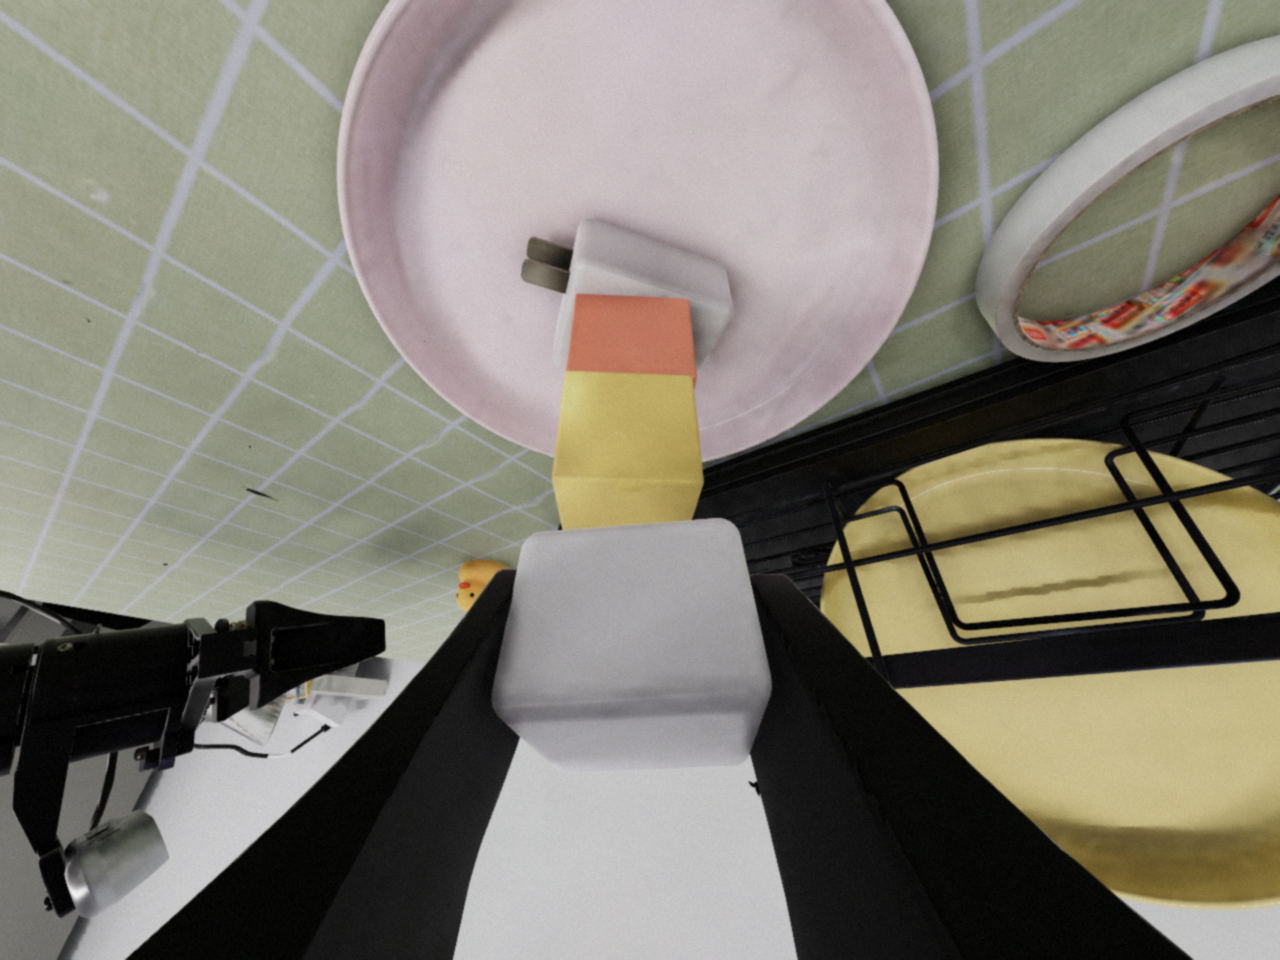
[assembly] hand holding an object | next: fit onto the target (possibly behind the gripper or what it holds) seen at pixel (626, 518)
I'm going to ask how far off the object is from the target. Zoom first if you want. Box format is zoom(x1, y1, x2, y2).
zoom(270, 50, 1060, 840)
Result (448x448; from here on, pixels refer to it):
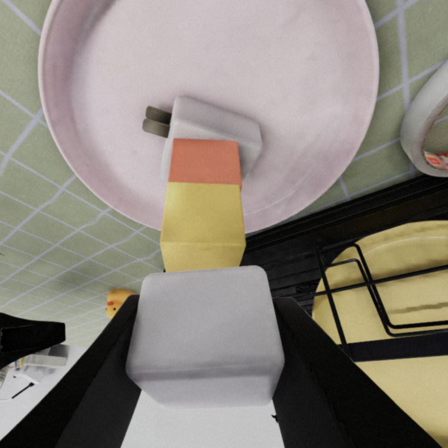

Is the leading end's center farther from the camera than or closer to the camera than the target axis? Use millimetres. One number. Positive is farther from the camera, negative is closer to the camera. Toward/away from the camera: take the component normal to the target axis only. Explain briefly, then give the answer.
Leading end at (209, 298), target at (202, 265)
Gap along the axis ≈ 23.7 mm
Pushed straight on, it lands at (208, 237)
Its miss has a component of 28.2 px closer to the camera
Scale that way ≈ 1.27 px/mm
Offset = 28.2 / 1.27 = 22.2 mm
So: -22.2

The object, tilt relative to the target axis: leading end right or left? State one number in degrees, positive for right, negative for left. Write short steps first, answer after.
Leading end at (209, 298)
20 mm back along its center line: (210, 365)
If it were straight, that would be at (209, 368)
The difference has a component of 0.7 px right
At about 3.75 px/mm, that's 0.7 / 3.75 = 0.2 mm
Its back end leans asin(0.2 / 20) = 1° that way, so its leading end points left
So: -1

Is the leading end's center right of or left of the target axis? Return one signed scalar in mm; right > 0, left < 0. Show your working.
Leading end at (209, 298), target at (202, 265)
Gap along the axis ≈ 23.7 mm
Pushed straight on, it lands at (208, 237)
Its miss has a component of 6.6 px right
Scale that way ≈ 2.45 px/mm
Offset = 6.6 / 2.45 = 2.7 mm
So: 2.7

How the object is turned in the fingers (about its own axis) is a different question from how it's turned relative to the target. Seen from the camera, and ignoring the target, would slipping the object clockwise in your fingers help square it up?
Yes

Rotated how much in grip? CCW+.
+8°

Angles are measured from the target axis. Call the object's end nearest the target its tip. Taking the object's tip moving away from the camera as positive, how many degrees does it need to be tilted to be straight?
-11°

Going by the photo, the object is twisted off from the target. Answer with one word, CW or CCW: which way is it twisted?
CCW
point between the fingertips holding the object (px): (208, 322)
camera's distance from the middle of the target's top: 11.0 cm
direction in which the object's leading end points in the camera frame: [-0.02, -0.72, 0.69]
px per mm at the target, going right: 2.2
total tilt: 11°
